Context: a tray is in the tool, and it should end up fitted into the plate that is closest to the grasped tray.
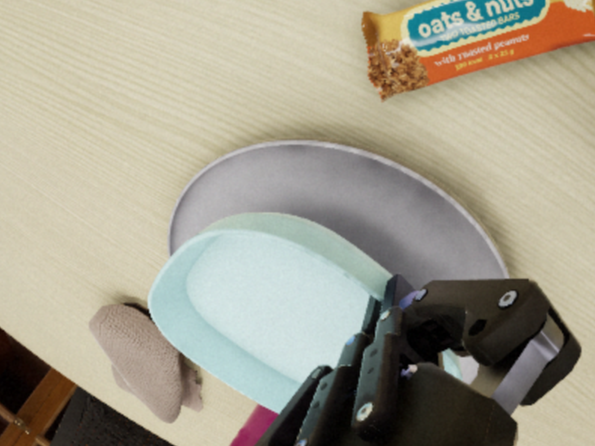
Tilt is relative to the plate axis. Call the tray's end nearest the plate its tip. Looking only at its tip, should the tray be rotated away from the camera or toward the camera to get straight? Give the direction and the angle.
Away from the camera, 6°

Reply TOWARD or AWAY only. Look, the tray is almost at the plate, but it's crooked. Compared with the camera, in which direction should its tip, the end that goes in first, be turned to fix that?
AWAY

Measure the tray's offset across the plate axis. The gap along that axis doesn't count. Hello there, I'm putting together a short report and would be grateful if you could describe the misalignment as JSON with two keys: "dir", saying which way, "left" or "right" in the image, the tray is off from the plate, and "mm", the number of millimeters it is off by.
{"dir": "left", "mm": 9.6}

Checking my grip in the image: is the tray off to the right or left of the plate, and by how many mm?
Left, 9.6 mm

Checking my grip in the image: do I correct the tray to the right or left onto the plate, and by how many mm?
Right, 9.6 mm

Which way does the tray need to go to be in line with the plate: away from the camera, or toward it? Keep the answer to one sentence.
It needs to go away from the camera.

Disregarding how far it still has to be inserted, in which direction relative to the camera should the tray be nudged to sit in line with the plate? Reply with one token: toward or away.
away

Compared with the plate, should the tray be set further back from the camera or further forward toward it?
Further back

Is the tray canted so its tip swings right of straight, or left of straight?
Left

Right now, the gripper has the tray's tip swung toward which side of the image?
Left
